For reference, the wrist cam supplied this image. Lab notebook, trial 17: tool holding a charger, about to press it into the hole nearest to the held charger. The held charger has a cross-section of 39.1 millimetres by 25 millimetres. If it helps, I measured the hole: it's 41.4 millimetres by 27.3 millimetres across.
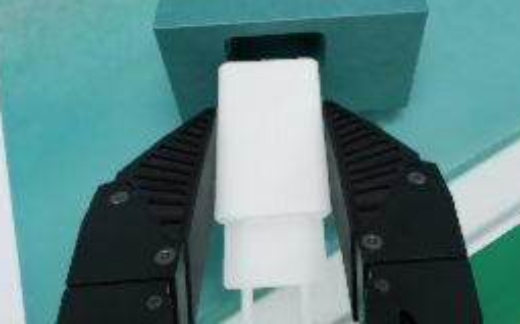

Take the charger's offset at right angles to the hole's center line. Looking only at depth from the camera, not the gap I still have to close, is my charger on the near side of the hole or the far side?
It's on the far side.
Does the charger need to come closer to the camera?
Yes.
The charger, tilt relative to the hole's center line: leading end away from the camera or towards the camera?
towards
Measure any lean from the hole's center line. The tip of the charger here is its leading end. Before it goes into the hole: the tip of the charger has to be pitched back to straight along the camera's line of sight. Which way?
Away from the lens
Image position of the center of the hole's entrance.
(276, 55)
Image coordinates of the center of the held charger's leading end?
(268, 69)
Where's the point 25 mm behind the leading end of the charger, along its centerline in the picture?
(270, 134)
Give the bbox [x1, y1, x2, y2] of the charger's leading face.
[217, 56, 317, 80]
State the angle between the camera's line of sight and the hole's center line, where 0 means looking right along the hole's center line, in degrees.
53
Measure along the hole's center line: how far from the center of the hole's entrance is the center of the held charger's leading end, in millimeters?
4 mm
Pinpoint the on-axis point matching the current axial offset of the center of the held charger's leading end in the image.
(276, 64)
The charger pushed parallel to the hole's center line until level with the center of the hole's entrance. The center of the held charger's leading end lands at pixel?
(268, 60)
